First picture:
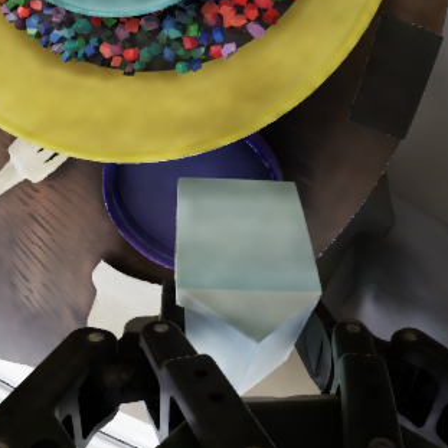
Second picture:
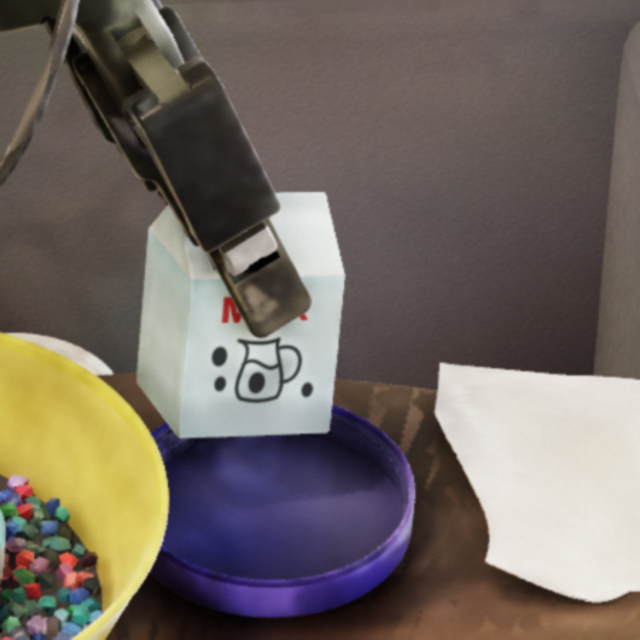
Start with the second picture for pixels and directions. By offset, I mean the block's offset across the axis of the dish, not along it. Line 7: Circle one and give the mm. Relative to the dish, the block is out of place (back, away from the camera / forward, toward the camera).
Back, away from the camera, 20.9 mm
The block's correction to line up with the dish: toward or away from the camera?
Toward
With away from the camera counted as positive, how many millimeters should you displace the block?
-20.9 mm
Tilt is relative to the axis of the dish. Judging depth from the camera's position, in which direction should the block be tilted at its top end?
Toward the camera's position
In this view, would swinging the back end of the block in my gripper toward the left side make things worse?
No
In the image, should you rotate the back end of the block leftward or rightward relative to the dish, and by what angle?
Leftward, 4.6°
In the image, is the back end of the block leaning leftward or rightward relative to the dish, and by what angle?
Rightward, 4.6°
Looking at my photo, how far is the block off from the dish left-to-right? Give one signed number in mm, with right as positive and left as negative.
-12.2 mm
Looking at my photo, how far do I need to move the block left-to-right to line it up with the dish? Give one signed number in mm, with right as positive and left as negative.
+12.2 mm
